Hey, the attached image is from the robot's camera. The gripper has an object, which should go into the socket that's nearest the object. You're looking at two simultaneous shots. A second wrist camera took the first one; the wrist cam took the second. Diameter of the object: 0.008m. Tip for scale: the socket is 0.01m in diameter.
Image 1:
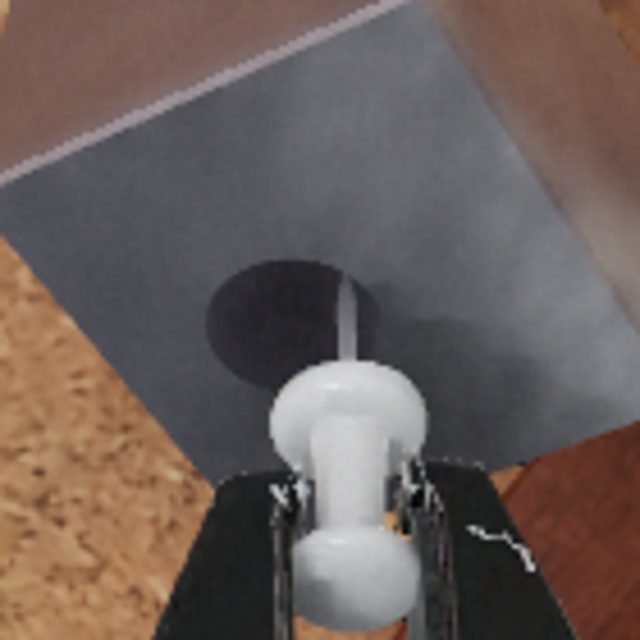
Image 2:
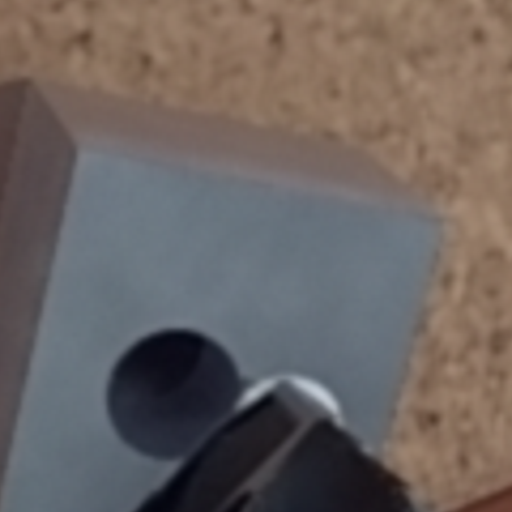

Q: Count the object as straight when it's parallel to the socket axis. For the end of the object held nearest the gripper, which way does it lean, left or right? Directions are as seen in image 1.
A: right

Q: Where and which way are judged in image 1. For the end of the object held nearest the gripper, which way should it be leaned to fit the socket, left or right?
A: left

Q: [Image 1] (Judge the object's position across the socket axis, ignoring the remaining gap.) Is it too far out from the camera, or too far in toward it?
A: Too far in toward the camera, 4 mm.

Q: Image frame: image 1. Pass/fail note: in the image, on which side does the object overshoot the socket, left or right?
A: Right

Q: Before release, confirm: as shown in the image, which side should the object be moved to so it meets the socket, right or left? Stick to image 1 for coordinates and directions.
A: Left
